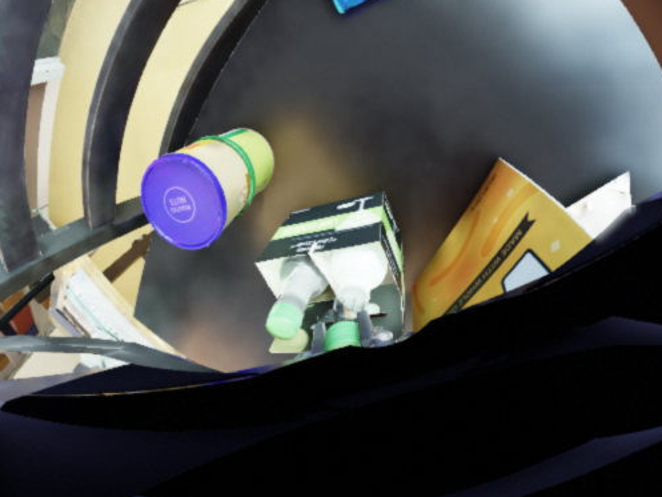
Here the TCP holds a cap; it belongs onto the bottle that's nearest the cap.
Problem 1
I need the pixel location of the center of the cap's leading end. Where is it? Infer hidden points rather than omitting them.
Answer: [345, 333]

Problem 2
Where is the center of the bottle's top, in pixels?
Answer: [348, 321]

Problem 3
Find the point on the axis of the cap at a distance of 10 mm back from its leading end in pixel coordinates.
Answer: [346, 344]

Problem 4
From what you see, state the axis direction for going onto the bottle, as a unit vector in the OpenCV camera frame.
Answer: [0.17, -0.51, 0.84]

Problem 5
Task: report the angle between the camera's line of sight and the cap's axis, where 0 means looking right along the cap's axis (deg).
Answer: 47 degrees

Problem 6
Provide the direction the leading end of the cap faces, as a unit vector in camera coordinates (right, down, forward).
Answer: [-0.05, -0.52, 0.86]

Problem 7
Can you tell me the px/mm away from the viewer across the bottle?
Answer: 1.0

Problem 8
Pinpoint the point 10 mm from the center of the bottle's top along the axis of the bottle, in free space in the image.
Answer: [346, 331]

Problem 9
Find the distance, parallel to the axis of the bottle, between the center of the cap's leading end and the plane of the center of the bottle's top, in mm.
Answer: 9 mm

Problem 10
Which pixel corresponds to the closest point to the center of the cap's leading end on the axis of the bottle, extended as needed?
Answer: [346, 330]

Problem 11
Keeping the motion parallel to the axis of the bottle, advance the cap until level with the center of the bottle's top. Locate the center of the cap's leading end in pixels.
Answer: [347, 323]

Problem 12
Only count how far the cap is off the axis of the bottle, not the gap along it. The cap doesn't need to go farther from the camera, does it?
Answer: No, it doesn't.

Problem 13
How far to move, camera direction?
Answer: 3 mm toward the camera.
